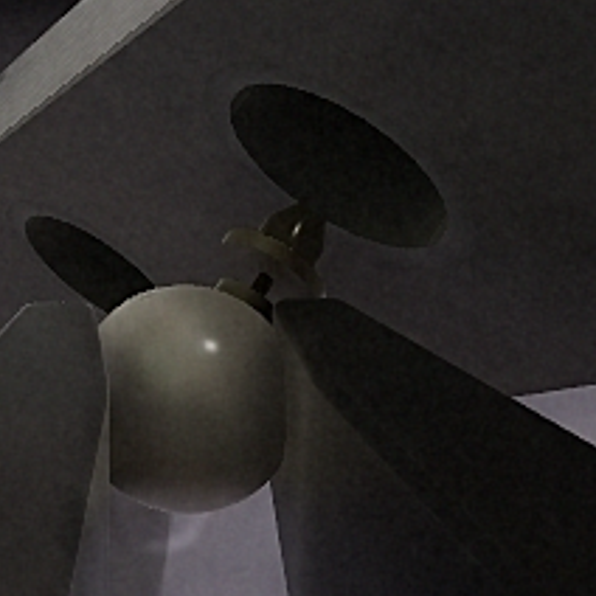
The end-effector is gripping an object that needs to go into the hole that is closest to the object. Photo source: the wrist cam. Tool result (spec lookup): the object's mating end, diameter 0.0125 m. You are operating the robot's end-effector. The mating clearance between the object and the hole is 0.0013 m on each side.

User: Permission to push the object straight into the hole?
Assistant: Yes. It's lined up and straight, so push it straight in.
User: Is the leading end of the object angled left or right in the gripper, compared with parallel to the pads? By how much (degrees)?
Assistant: Right, 36.1°
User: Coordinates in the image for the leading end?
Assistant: (310, 213)
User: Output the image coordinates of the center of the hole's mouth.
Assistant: (335, 167)
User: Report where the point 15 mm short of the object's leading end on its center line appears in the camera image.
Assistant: (176, 412)
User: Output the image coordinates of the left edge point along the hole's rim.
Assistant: (231, 98)
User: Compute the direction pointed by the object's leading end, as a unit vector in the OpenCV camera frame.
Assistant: [0.58, -0.73, 0.35]
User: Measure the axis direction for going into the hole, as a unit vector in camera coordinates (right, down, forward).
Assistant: [0.59, -0.73, 0.35]
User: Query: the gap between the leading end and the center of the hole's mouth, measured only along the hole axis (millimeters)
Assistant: 3.5 mm
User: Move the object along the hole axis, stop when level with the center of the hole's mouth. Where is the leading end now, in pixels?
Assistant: (339, 170)
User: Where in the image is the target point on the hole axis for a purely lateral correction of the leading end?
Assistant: (306, 210)
